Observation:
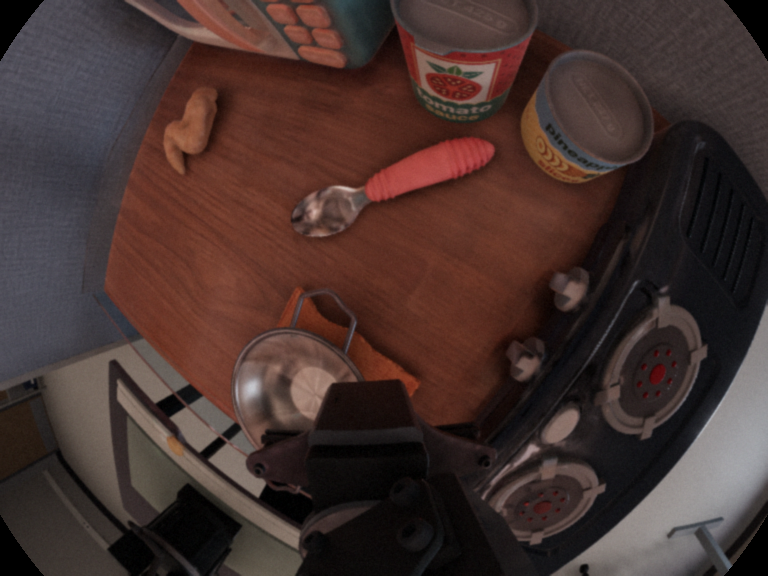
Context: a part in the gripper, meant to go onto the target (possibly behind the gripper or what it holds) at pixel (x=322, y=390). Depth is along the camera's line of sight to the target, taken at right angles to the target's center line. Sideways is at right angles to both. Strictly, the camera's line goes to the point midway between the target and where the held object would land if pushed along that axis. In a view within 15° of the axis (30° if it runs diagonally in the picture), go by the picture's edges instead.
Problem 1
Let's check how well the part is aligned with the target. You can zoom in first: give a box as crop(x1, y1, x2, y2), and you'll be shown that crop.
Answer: crop(180, 220, 480, 520)
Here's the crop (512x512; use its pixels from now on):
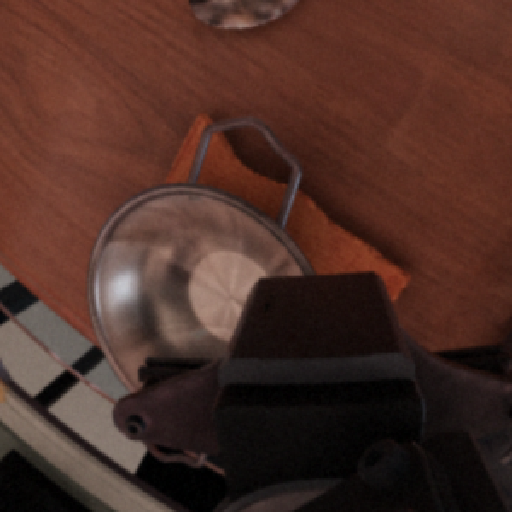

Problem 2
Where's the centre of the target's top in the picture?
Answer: x=243, y=290

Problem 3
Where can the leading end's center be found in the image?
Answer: x=232, y=298

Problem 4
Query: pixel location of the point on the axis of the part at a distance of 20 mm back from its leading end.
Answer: x=209, y=314

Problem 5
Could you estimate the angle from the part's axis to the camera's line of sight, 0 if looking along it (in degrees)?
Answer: 32

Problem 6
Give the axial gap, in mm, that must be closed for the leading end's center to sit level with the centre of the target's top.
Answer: 9.2 mm

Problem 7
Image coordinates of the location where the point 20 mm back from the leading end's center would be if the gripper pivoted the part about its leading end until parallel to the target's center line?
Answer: x=211, y=321

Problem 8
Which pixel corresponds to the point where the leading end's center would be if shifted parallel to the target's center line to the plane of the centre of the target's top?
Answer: x=240, y=288

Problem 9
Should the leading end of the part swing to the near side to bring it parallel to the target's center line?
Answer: yes

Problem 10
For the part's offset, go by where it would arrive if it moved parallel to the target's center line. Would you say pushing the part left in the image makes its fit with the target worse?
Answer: Yes

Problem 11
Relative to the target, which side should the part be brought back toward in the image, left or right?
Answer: Right

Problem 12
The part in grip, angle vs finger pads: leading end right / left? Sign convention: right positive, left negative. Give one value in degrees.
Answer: 16
